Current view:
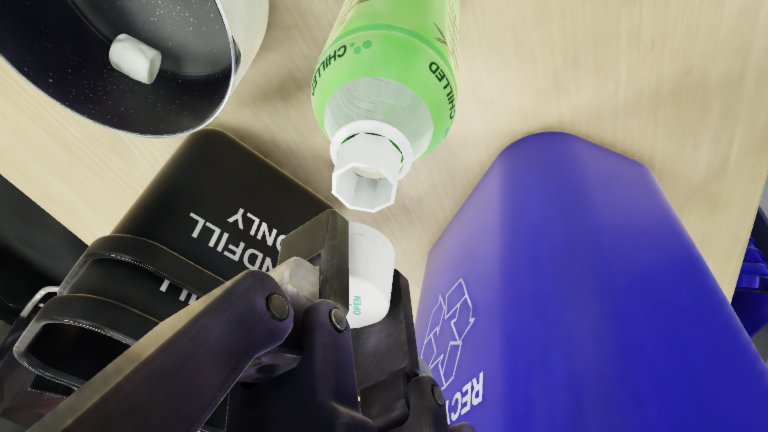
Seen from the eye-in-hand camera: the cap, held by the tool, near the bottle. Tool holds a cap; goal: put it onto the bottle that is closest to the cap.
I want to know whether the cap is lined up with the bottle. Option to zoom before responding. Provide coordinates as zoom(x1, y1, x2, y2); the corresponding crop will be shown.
zoom(250, 100, 460, 310)
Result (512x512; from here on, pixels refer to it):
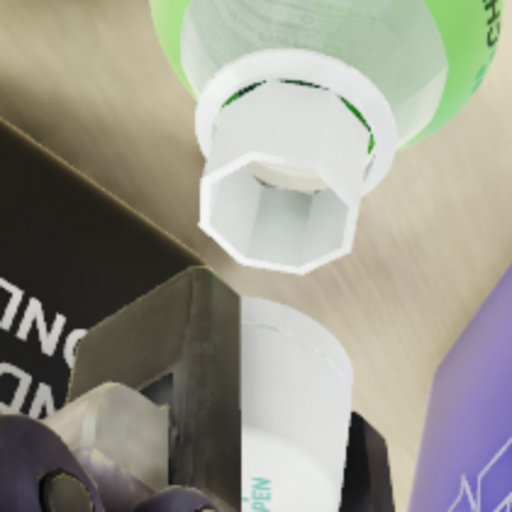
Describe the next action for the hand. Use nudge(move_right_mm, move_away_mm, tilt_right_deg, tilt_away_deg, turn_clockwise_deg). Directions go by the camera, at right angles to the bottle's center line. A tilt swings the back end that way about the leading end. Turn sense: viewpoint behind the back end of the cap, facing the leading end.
nudge(0.0, -5.2, -1, 1, 0)
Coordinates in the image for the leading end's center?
(243,367)
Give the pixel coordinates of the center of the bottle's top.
(277,215)
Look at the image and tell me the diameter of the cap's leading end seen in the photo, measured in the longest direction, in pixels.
220
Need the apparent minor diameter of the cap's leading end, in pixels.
137
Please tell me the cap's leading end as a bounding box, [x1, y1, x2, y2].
[135, 292, 353, 432]
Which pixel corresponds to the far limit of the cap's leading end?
(230,430)
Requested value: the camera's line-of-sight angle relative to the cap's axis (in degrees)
52
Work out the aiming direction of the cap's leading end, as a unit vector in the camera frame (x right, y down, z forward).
[0.10, -0.72, 0.69]
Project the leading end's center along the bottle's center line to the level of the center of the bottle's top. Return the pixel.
(272,240)
